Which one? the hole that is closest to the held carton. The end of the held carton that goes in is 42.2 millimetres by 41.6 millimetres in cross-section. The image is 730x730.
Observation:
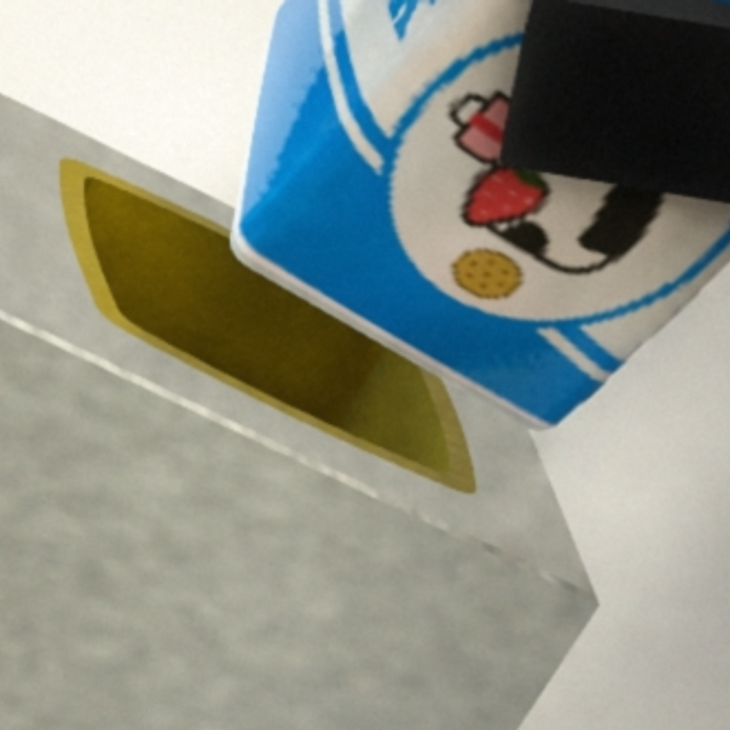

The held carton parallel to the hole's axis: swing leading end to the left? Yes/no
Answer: No
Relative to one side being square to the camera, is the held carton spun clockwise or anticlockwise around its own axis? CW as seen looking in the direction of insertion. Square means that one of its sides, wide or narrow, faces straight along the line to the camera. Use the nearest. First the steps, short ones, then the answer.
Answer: Across its leading end, its midline runs from [242, 134] to [560, 318]
Square to the camera, that would run from [264, 92] to [541, 363]
So it's rolled about 23° anticlockwise
So: Anticlockwise
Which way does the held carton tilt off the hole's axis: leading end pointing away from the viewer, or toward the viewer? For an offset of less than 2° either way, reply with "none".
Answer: Away
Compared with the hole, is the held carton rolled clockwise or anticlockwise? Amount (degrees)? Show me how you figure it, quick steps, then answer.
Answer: Across its leading end, its midline runs from [242, 134] to [560, 318]
Matched to the hole, that would run from [242, 139] to [560, 314]
So it's rolled about 2° clockwise
So: Clockwise, 2°
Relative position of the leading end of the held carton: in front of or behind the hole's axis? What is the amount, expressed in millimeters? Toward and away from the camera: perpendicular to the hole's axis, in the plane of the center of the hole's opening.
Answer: In front, 21.1 mm
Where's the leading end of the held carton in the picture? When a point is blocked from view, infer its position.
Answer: [403, 227]
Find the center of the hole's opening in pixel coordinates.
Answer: [264, 322]
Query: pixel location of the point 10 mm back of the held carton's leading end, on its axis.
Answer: [459, 169]
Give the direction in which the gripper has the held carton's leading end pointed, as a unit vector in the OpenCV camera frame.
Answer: [-0.53, 0.55, 0.65]
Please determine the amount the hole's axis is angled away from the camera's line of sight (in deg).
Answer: 73°
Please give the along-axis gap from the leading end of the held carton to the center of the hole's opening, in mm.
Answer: 22.8 mm
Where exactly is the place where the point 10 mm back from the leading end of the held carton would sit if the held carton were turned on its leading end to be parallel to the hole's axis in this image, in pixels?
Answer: [454, 146]
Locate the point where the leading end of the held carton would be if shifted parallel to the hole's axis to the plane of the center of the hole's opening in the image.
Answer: [289, 409]
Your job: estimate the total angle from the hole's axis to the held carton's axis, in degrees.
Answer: 23°
